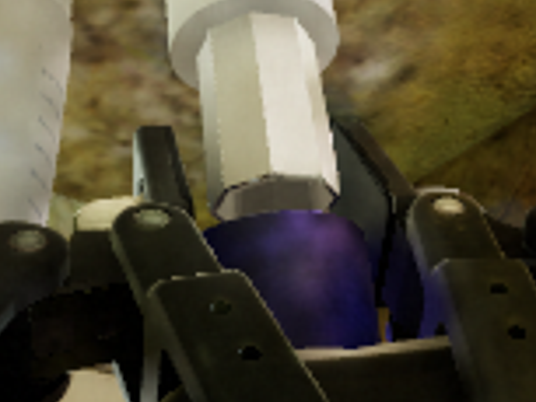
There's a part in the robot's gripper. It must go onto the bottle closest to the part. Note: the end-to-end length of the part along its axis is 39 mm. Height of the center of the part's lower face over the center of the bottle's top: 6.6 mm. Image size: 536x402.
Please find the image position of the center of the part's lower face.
x=269, y=255

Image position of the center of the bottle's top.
x=275, y=205

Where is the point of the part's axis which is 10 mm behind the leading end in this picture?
x=275, y=305

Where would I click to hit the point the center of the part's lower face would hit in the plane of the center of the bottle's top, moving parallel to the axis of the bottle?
x=266, y=223

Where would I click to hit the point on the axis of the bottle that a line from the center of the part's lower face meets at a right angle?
x=279, y=238

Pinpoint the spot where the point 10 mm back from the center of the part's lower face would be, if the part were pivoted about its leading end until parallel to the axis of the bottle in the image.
x=274, y=306

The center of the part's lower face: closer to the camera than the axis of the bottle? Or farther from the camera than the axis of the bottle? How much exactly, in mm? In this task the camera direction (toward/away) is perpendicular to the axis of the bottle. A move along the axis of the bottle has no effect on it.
6.5 mm farther

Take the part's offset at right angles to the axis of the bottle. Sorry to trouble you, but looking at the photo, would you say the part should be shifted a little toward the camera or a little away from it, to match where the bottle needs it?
toward

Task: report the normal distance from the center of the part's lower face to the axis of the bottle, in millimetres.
6.8
